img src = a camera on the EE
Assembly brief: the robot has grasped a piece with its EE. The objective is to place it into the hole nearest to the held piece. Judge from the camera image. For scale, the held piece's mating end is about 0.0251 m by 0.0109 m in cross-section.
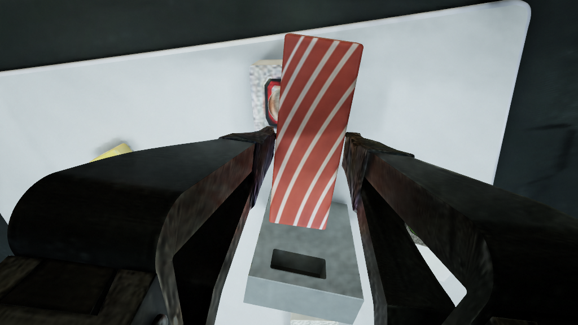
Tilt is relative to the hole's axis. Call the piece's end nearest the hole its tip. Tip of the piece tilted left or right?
Right

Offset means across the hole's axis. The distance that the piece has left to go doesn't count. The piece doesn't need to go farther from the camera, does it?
No, it doesn't.

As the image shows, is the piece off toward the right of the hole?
No

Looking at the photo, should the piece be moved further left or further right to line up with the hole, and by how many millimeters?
Further right, 6.0 mm

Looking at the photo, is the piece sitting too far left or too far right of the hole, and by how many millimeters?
Too far left, 6.0 mm
